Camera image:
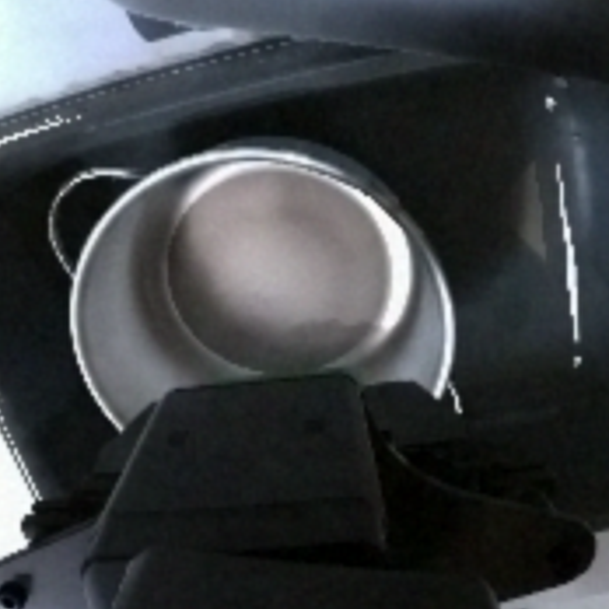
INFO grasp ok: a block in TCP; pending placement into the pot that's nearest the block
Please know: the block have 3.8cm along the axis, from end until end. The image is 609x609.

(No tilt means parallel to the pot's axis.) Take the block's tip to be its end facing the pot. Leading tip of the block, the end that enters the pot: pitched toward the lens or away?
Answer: Away
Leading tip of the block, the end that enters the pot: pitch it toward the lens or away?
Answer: Toward the lens
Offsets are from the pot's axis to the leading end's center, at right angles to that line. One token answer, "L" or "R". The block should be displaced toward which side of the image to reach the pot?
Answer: L
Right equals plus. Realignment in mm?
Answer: -14.1 mm
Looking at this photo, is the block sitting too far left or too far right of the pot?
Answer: It's sitting too far right.
